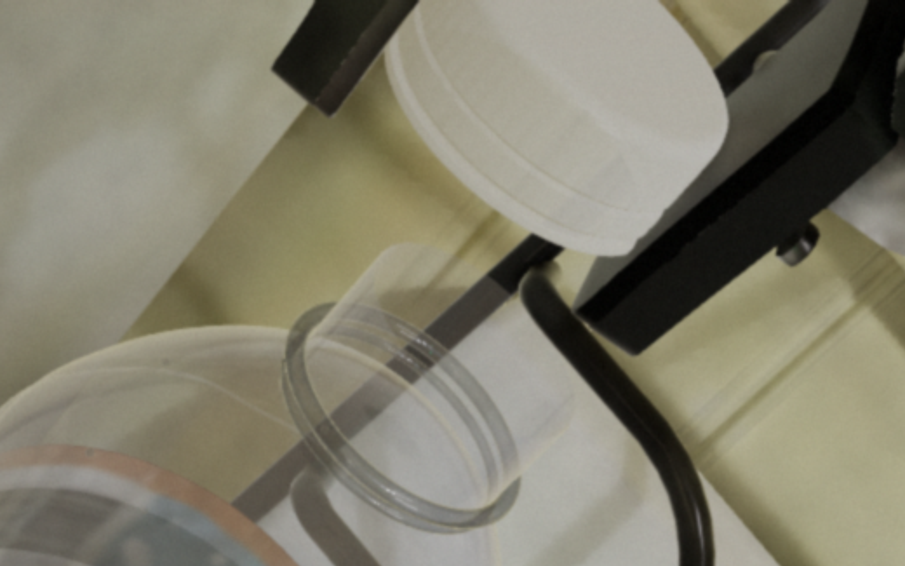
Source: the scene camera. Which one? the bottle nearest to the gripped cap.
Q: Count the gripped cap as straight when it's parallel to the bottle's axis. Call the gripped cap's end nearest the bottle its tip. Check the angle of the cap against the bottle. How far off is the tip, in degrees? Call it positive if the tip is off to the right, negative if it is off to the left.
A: +3°
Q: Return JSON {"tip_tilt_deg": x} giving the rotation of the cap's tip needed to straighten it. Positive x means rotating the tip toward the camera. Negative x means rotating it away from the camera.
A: {"tip_tilt_deg": 6}
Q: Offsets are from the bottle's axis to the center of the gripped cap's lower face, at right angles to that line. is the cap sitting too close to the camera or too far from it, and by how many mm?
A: too close to the camera, 3.4 mm
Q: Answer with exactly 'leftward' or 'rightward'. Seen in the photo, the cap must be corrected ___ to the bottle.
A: rightward
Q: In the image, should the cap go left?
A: No
